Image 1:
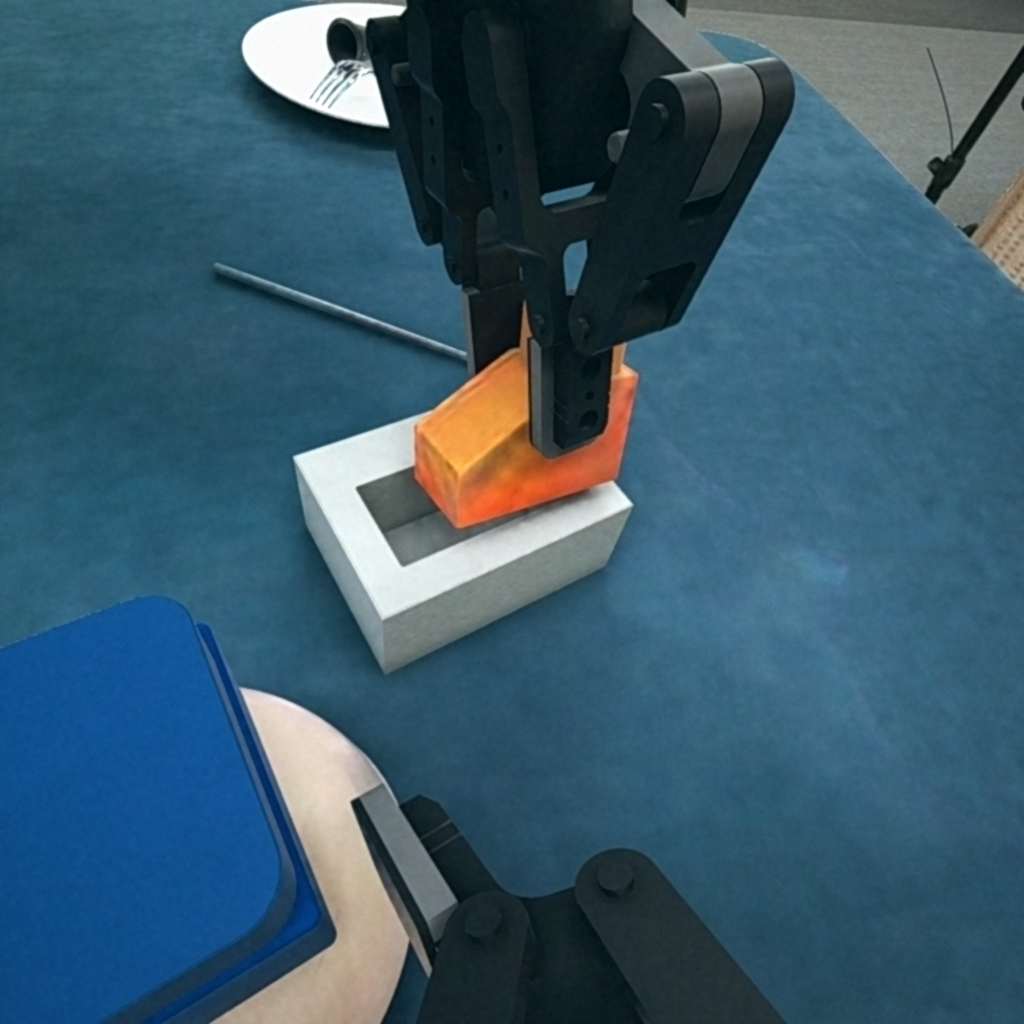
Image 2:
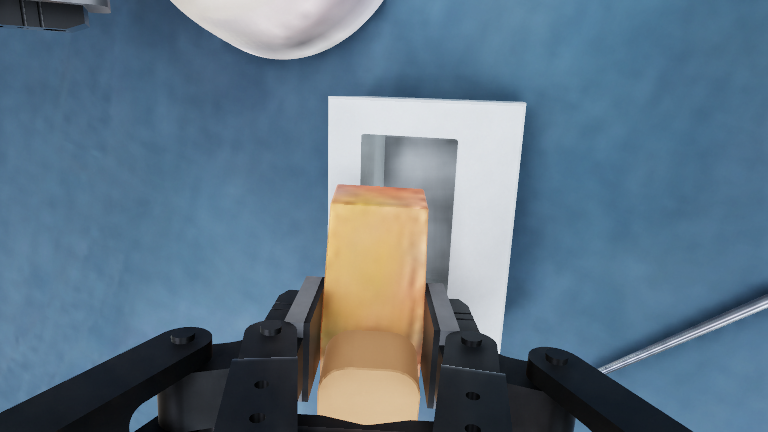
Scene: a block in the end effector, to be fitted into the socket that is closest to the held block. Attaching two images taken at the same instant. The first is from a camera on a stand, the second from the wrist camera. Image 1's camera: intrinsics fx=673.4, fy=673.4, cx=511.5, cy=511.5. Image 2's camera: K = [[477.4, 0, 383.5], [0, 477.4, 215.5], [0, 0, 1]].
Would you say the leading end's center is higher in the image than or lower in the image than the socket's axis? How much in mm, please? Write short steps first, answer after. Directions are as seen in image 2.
Leading end at [375, 266], socket at [404, 225]
Gap along the axis ≈ 8.7 mm
Pushed straight in, it lands at [382, 258]
Its miss has a component of 34.6 px down in the image
Scale that way ≈ 2.5 px/mm
Offset = 34.6 / 2.5 = 13.8 mm
Answer: Lower, 13.8 mm
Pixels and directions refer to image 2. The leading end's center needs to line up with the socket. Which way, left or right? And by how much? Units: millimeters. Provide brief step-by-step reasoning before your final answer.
Leading end at [375, 266], socket at [404, 225]
Gap along the axis ≈ 8.7 mm
Pushed straight in, it lands at [382, 258]
Its miss has a component of 22.3 px left
Scale that way ≈ 2.54 px/mm
Offset = 22.3 / 2.54 = 8.8 mm
Answer: Right, 8.8 mm
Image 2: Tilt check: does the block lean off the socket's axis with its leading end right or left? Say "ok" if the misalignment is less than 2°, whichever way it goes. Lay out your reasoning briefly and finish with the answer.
Leading end at [375, 266]
50 mm back along its center line: [371, 348]
If it were straight, that would be at [324, 327]
The difference has a component of 44.7 px right
At about 3.49 px/mm, that's 44.7 / 3.49 = 12.8 mm
Its tail end leans asin(12.8 / 50) = 15° that way, so its leading end points left
Answer: Left
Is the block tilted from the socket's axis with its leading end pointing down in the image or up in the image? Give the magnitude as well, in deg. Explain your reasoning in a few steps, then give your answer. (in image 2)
Leading end at [375, 266]
50 mm back along its center line: [371, 348]
If it were straight, that would be at [324, 327]
The difference has a component of 17.9 px down in the image
At about 3.32 px/mm, that's 17.9 / 3.32 = 5.4 mm
Its tail end leans asin(5.4 / 50) = 6° that way, so its leading end points up in the image
Answer: Up, 6°
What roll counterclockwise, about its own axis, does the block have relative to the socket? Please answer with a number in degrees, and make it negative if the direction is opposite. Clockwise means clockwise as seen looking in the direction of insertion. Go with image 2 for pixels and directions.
-2
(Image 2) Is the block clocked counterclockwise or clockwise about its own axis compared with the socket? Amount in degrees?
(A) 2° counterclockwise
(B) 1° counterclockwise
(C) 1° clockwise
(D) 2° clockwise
D
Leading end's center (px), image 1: [517, 477]
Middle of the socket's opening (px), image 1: [467, 490]
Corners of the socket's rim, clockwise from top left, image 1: [354, 487], [521, 426], [574, 493], [401, 567]
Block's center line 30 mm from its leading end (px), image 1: [525, 397]
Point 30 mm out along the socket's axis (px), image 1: [474, 430]
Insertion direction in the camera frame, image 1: [-0.13, 0.59, 0.80]
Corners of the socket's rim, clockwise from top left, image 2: [361, 133], [458, 139], [445, 314], [357, 301]
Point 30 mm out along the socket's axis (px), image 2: [383, 250]
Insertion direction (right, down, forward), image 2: [0.26, -0.24, 0.93]
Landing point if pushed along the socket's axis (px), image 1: [514, 493]
